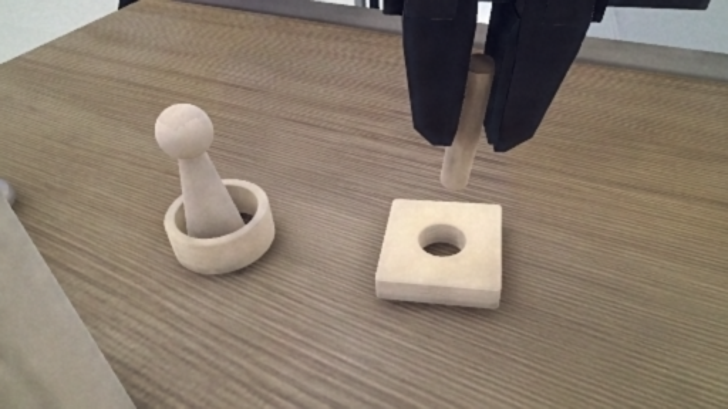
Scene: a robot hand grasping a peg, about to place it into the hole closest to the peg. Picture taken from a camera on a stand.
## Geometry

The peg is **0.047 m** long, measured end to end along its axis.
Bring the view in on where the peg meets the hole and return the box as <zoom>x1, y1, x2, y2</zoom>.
<zoom>310, 70, 560, 320</zoom>
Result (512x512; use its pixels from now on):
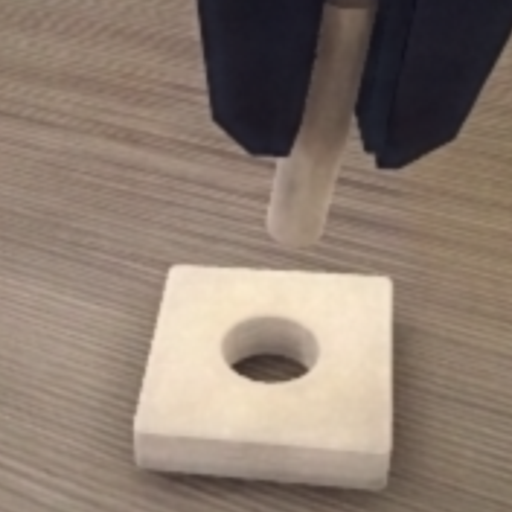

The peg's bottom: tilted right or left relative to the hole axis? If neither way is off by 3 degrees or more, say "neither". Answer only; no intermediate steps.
Left

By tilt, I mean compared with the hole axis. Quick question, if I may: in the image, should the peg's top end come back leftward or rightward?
It should come back 7° leftward.

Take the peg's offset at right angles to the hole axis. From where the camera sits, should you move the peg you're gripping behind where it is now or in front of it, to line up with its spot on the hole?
Behind

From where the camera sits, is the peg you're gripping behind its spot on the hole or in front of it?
In front

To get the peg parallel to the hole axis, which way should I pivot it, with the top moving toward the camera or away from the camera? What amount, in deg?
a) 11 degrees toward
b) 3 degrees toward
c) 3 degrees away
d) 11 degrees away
d

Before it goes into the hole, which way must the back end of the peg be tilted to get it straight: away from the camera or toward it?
The back end must be tilted 11° away from the camera.

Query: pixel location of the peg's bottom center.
(293, 228)

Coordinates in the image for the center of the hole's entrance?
(270, 346)

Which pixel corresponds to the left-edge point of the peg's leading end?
(265, 225)

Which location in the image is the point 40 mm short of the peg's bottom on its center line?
(339, 27)

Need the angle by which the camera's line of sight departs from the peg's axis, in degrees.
42 degrees

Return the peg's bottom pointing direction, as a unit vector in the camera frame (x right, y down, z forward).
[-0.02, 0.62, 0.78]

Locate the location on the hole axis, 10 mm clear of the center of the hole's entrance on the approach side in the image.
(271, 305)

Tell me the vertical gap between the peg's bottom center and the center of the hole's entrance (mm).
32.2 mm

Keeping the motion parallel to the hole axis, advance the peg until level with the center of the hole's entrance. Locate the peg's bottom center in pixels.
(286, 373)

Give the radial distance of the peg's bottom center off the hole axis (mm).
7.3 mm
